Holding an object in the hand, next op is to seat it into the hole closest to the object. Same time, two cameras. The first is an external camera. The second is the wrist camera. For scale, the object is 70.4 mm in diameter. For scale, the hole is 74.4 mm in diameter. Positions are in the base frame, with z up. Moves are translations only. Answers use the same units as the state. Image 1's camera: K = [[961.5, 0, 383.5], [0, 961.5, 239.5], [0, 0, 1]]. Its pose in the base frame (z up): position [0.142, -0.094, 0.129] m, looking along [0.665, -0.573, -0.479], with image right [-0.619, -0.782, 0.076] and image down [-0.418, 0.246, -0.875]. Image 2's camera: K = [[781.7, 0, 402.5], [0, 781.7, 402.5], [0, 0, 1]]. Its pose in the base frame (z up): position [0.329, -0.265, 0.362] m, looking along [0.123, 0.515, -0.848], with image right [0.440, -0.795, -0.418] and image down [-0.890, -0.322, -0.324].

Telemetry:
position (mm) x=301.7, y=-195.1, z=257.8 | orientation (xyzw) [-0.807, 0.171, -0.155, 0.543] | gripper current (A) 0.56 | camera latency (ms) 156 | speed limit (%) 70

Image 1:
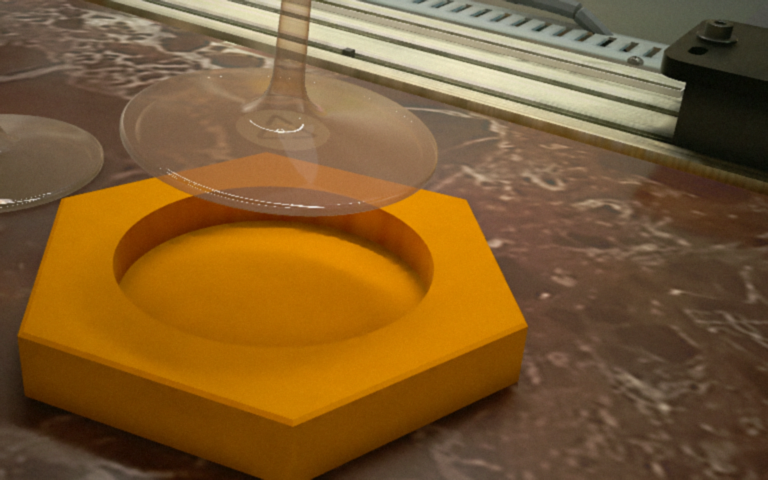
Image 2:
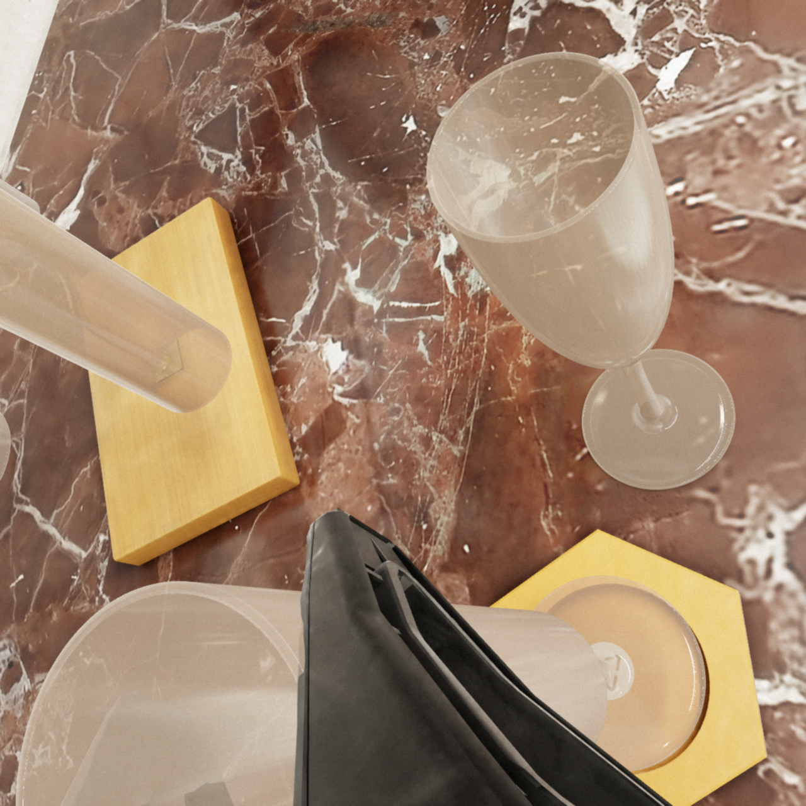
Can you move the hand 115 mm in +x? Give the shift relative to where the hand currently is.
x=115.0, y=0.0, z=0.0
